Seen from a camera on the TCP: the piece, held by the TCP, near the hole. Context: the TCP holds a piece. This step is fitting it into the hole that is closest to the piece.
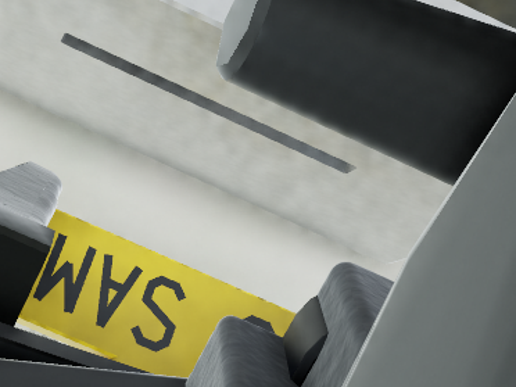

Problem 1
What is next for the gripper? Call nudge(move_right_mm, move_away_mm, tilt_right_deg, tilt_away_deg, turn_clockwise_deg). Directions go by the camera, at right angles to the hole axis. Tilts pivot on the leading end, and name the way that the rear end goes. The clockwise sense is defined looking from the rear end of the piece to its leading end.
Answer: nudge(-7.5, 0.7, -2, 7, 1)
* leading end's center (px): (195, 273)
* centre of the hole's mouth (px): (208, 104)
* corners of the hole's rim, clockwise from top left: (64, 32), (358, 167), (345, 174), (59, 42)
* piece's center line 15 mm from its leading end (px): (163, 367)
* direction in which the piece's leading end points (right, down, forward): [0.34, -0.83, 0.44]
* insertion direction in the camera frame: [0.37, -0.87, 0.33]
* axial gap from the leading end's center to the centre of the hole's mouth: 0.0261 m
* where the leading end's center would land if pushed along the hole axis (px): (253, 120)
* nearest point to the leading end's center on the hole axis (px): (149, 255)
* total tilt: 7°
